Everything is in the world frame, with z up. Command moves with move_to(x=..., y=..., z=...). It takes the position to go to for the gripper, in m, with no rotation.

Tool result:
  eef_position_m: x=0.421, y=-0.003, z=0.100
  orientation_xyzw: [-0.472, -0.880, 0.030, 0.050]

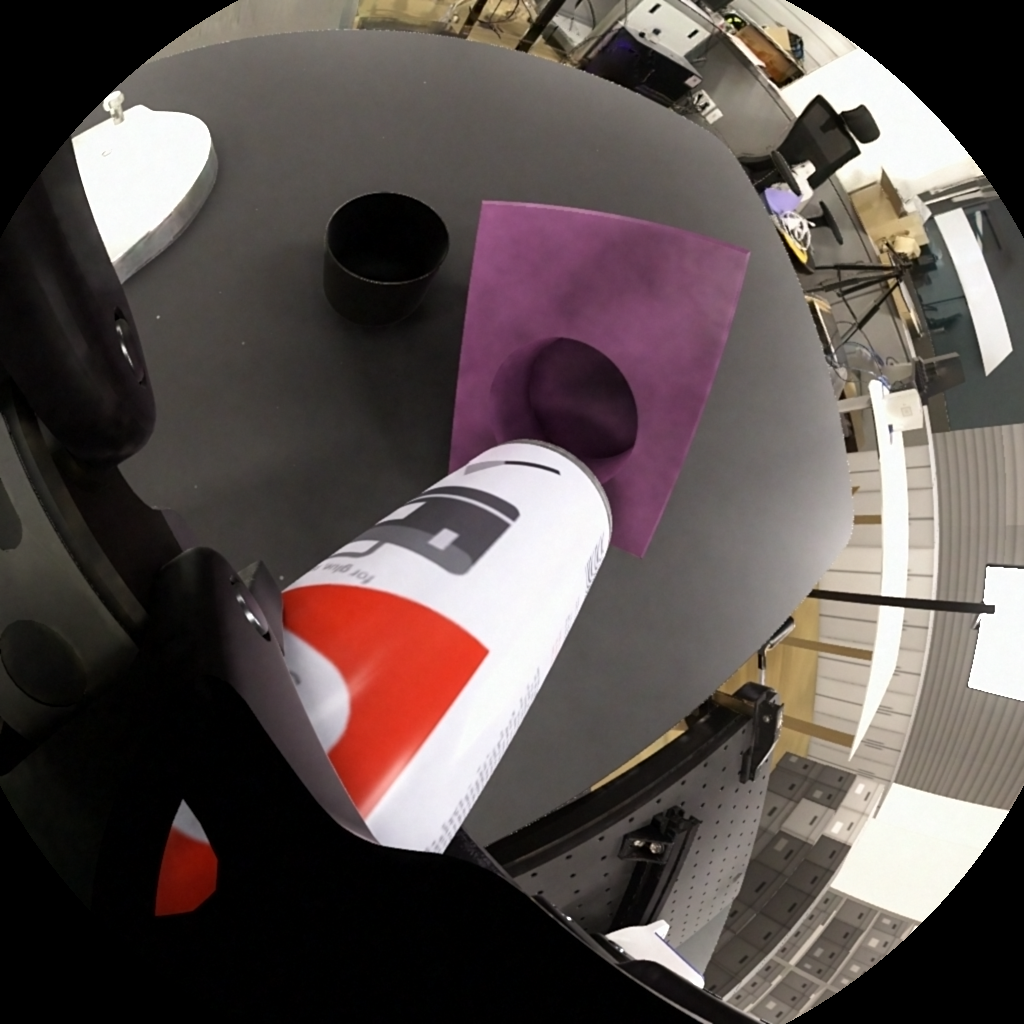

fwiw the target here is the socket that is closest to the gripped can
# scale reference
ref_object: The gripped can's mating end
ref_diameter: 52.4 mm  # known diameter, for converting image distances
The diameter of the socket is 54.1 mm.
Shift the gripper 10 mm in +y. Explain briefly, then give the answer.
Now at x=0.421, y=-0.003, z=0.100
Move by x=0.000, y=0.010, z=0.000
x: 0.421 + 0.000 = 0.421
y: -0.003 + 0.010 = 0.007
z: 0.100 + 0.000 = 0.100
Final answer: move_to(x=0.421, y=0.007, z=0.100)
